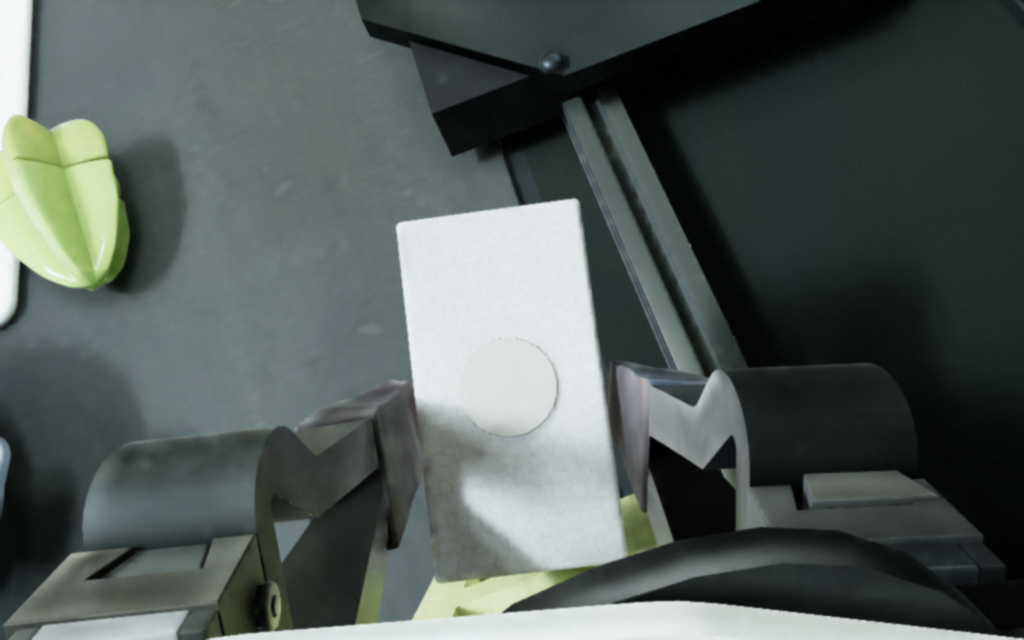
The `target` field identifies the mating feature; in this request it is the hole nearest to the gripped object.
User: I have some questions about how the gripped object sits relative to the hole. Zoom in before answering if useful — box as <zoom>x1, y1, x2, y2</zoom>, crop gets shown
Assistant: <zoom>230, 10, 860, 640</zoom>
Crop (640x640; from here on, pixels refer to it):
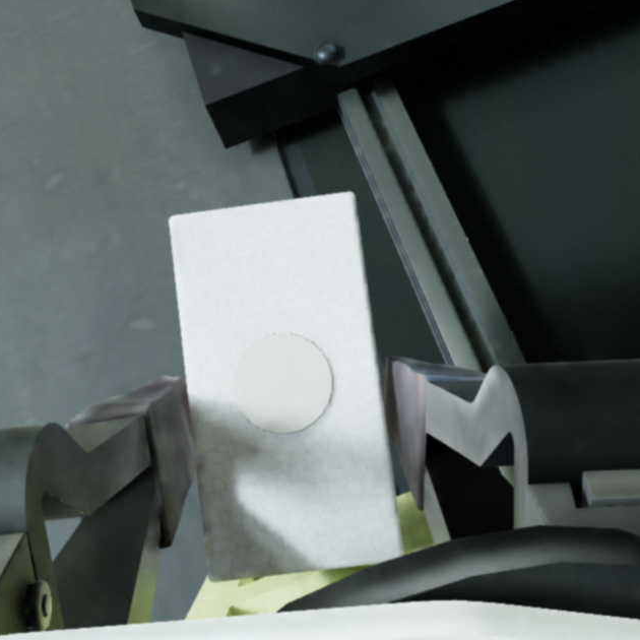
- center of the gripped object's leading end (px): (307, 562)
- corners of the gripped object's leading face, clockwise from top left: (222, 563), (397, 542), (405, 561), (207, 584)
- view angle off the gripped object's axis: 80 degrees
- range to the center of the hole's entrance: 17.1 cm
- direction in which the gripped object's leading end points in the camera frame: [0.12, 0.99, -0.11]
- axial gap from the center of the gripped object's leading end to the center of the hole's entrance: 6 mm
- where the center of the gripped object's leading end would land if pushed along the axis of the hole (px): (319, 591)

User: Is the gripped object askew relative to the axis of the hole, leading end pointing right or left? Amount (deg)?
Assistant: left, 15 degrees

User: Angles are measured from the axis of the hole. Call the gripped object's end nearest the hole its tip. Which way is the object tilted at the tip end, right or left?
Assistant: Left

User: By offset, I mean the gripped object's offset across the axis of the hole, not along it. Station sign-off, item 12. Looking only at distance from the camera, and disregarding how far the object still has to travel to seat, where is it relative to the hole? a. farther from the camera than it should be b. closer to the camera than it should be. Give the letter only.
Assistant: b

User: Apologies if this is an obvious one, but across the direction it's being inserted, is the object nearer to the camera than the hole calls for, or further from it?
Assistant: nearer

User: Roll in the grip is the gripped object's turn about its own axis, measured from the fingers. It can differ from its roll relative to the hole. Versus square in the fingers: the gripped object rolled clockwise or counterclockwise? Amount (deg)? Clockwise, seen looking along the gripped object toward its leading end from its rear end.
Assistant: clockwise, 2 degrees

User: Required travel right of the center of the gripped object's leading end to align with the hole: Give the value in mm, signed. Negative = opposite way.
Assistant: -2

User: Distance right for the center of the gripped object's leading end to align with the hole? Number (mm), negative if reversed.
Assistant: -2

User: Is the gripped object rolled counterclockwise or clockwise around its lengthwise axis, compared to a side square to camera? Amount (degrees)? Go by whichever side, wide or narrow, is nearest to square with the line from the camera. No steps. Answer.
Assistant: clockwise, 3 degrees

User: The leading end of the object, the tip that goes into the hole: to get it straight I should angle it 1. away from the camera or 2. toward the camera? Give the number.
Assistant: 1

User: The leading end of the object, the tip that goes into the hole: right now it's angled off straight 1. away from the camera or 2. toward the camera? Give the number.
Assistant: 2
